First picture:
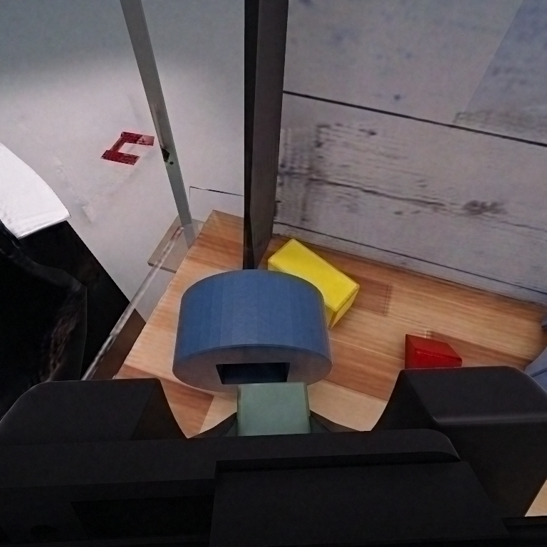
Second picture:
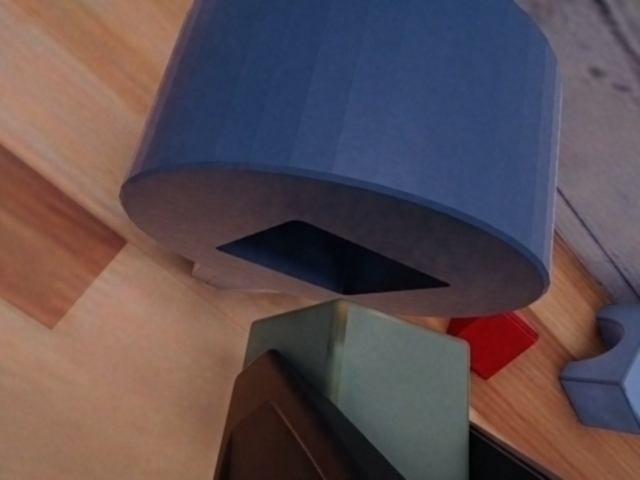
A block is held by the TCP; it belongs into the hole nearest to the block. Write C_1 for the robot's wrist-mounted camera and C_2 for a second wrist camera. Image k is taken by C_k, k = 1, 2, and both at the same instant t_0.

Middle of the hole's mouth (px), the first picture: (253, 374)

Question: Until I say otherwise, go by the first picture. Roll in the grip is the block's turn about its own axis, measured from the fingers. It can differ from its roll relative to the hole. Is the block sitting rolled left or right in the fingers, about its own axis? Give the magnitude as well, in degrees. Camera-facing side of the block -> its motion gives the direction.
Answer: Right, 1 deg
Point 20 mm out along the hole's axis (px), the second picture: (302, 374)
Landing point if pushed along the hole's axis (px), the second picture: (365, 278)
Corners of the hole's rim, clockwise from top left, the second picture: (213, 248), (295, 217), (454, 286), (344, 295)

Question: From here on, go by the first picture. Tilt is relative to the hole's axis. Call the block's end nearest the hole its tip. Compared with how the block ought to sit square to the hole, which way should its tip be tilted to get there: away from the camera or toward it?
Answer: Toward it

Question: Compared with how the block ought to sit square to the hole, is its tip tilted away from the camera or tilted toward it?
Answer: Away from the camera

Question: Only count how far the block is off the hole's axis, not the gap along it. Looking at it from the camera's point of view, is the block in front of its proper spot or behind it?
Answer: front

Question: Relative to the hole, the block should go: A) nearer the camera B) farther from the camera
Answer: B
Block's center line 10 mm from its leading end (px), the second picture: (349, 384)

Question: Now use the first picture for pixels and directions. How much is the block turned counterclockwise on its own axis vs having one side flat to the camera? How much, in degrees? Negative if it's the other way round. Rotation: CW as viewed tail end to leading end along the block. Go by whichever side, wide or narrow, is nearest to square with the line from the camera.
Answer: -2
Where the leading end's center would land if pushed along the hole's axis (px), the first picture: (270, 372)
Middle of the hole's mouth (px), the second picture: (326, 266)
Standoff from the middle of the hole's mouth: 10 mm
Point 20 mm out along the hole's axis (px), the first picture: (253, 418)
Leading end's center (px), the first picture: (271, 394)
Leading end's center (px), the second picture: (356, 329)
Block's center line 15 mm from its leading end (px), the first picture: (272, 428)
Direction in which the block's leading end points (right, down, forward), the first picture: [-0.04, -0.77, 0.64]

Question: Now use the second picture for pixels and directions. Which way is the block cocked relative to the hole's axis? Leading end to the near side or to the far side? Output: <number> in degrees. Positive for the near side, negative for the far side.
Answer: -5

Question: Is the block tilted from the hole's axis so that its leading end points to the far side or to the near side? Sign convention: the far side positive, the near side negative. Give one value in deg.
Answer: 5
